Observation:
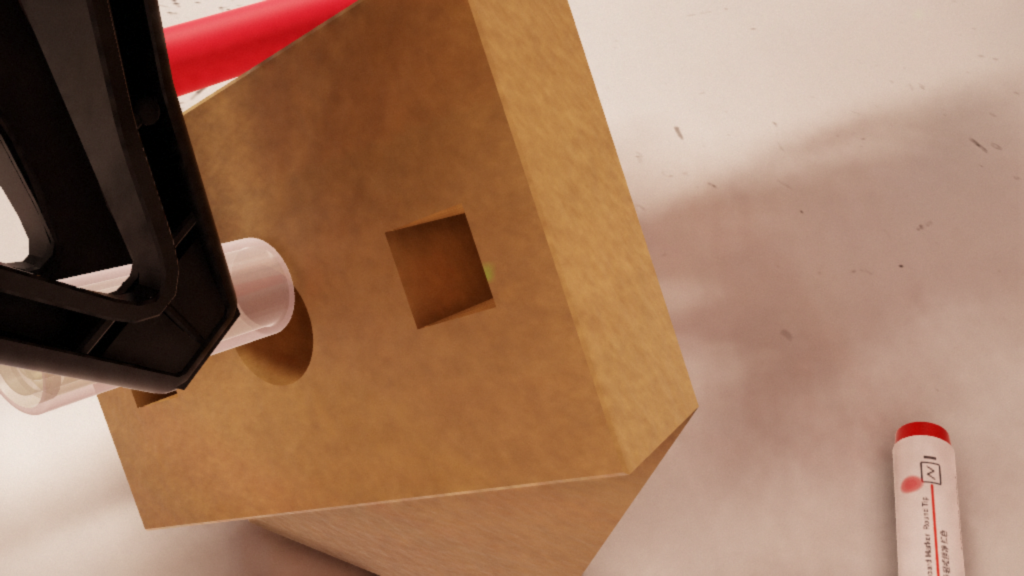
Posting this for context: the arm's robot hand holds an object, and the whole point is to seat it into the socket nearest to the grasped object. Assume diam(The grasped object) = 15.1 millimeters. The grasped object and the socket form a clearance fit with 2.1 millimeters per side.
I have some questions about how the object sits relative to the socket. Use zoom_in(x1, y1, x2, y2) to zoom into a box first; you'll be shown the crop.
zoom_in(30, 60, 420, 450)
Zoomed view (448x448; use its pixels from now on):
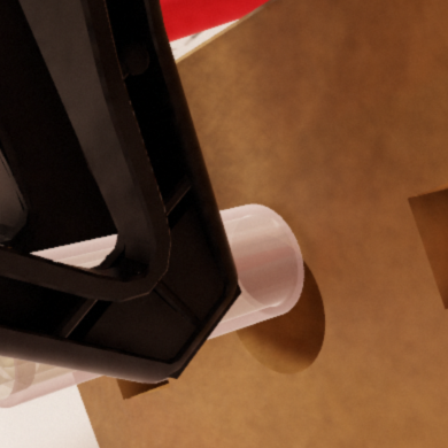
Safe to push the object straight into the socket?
Not yet. Shift the object 6.1 mm down in the image and 2.3 mm away from the camera. Then push it straight in.
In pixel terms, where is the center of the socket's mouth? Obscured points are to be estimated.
(273, 305)
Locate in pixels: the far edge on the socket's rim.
(230, 317)
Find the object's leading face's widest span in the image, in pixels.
115
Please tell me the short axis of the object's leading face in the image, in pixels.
74
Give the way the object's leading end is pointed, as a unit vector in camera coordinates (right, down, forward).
[0.53, -0.22, 0.82]
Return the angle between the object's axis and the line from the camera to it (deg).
52
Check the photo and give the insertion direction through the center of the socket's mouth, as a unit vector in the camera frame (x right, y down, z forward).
[0.53, -0.22, 0.82]
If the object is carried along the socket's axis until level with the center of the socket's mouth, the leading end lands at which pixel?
(269, 258)
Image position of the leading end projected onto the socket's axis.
(267, 307)
